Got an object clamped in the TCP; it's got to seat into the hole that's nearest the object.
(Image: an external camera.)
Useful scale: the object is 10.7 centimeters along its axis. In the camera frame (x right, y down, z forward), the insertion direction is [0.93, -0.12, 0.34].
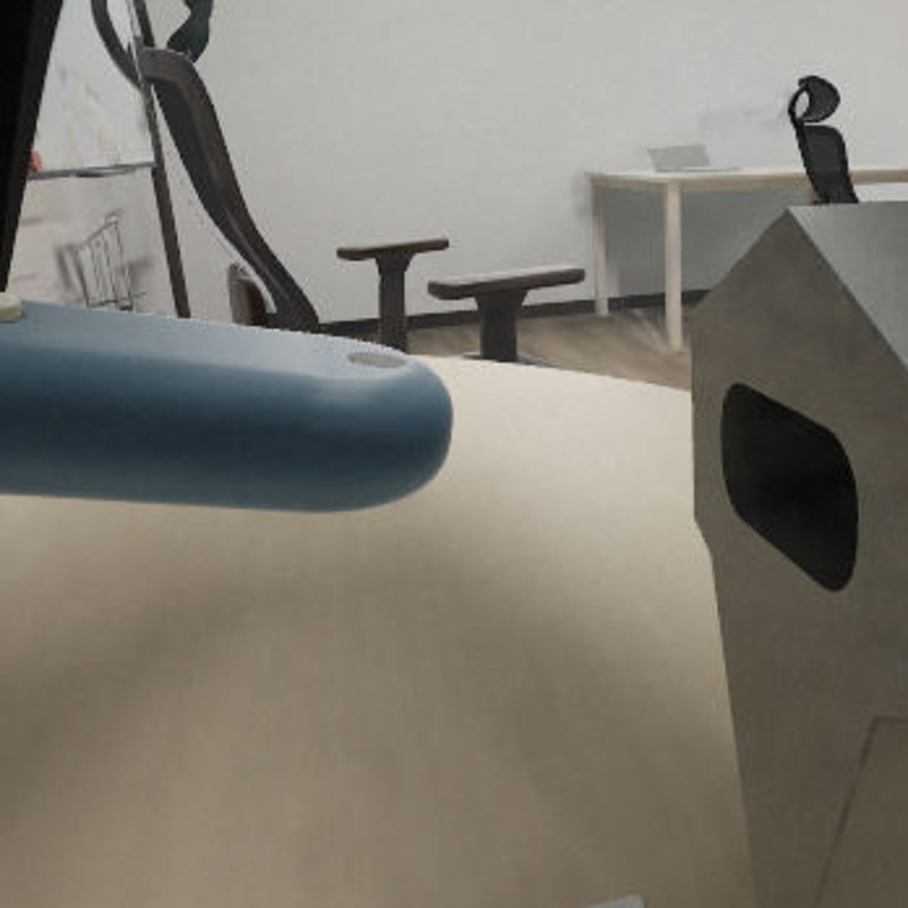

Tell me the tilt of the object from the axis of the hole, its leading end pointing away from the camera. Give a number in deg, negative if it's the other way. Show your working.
If it were straight, the object would be seen about 84° from end-on
It's seen about 86° from end-on
Its rear end leans 86 - 84 = 2° farther from the camera, so its leading end points closer to the camera
Answer: -2
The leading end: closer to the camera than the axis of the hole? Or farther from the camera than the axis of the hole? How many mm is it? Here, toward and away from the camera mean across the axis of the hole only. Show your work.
Leading end at [452, 430], hole at [779, 478]
Gap along the axis ≈ 39.5 mm
Pushed straight in, it lands at [758, 390]
Its miss has a component of 7.8 px farther from the camera
Scale that way ≈ 3.44 px/mm
Offset = 7.8 / 3.44 = 2.3 mm
Answer: Farther, 2.3 mm
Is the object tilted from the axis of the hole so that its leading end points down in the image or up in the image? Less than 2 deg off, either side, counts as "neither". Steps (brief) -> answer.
Leading end at [452, 430]
30 mm back along its center line: [162, 402]
If it were straight, that would be at [159, 468]
The difference has a component of 65.7 px up in the image
At about 9.51 px/mm, that's 65.7 / 9.51 = 6.9 mm
Its rear end leans asin(6.9 / 30) = 13° that way, so its leading end points down in the image
Answer: Down
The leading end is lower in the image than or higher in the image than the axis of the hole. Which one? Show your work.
Leading end at [452, 430], hole at [779, 478]
Gap along the axis ≈ 39.5 mm
Pushed straight in, it lands at [758, 390]
Its miss has a component of 90.5 px up in the image
Scale that way ≈ 7.75 px/mm
Offset = 90.5 / 7.75 = 11.7 mm
Answer: Higher
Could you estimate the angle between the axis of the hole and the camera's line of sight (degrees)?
64 deg
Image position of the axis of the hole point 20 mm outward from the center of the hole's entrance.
[631, 503]
